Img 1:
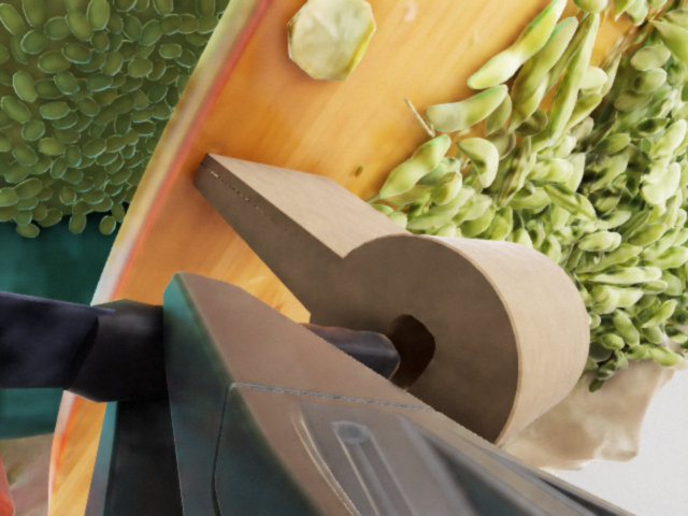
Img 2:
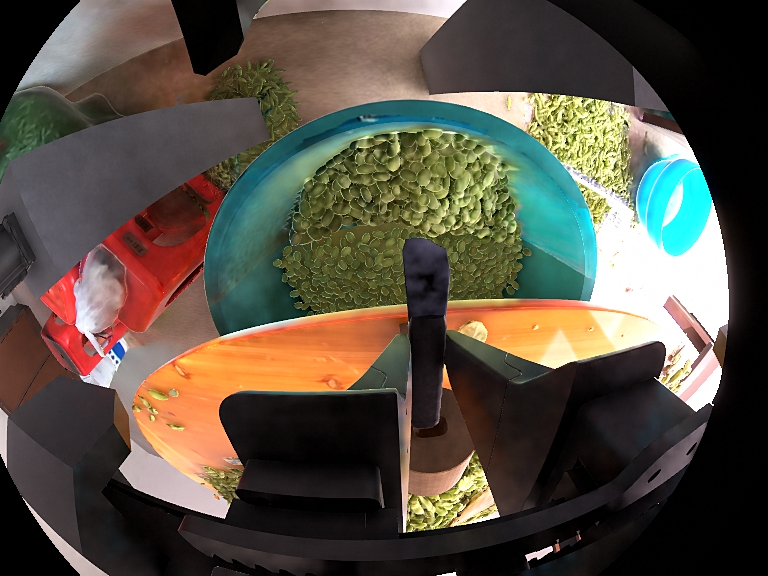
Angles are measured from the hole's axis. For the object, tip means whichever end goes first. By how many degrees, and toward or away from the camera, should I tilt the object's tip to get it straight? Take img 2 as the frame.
14 degrees, away from the camera.
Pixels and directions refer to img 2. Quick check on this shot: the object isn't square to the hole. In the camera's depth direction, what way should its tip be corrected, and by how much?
Away from the camera, 14°
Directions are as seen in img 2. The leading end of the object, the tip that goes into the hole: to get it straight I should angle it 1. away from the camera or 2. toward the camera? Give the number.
1
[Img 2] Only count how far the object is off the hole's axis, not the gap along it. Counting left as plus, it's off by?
3.2 mm
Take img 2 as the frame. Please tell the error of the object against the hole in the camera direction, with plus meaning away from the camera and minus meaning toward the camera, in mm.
-0.6 mm
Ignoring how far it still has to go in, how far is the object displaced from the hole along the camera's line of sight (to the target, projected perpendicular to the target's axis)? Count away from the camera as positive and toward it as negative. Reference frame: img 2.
-0.6 mm
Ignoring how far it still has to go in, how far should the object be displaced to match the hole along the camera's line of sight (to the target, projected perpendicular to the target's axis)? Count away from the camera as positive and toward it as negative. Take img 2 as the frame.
+0.6 mm
